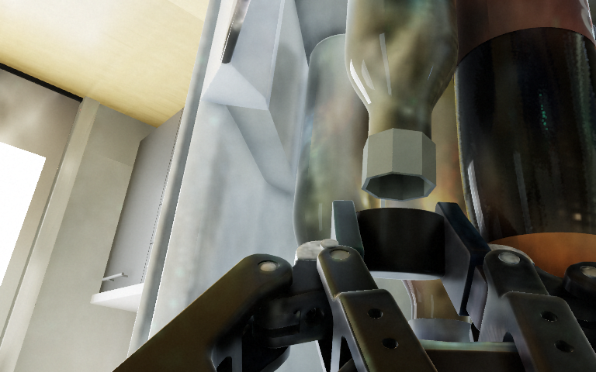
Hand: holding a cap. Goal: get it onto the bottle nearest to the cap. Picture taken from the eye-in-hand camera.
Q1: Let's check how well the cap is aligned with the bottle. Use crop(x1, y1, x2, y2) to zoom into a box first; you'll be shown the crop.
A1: crop(320, 150, 470, 300)
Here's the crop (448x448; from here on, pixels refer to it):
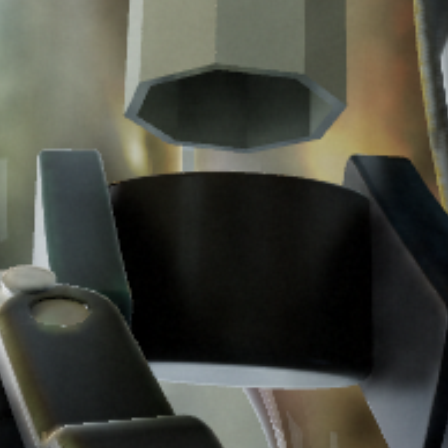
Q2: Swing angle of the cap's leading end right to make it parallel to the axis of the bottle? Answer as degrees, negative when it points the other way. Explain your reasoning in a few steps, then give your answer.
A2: Leading end at (232, 198)
20 mm back along its center line: (229, 377)
If it were straight, that would be at (230, 372)
The difference has a component of 1.3 px left
At about 9.32 px/mm, that's 1.3 / 9.32 = 0.1 mm
Its back end leans asin(0.1 / 20) = 0° that way
=> 0
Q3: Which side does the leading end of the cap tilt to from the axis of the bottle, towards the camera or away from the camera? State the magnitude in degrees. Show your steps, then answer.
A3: If it were straight, the cap would be seen about 70° from end-on
It's seen about 79° from end-on
Its back end leans 79 - 70 = 9° away from the camera, so its leading end points towards the camera
=> 9° towards
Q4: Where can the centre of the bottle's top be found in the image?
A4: (231, 112)
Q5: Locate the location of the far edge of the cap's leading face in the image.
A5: (232, 222)
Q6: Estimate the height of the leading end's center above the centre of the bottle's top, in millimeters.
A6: 10.5
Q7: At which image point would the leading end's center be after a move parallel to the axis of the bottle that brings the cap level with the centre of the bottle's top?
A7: (233, 113)
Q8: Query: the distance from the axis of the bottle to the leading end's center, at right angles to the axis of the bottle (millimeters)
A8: 0.4
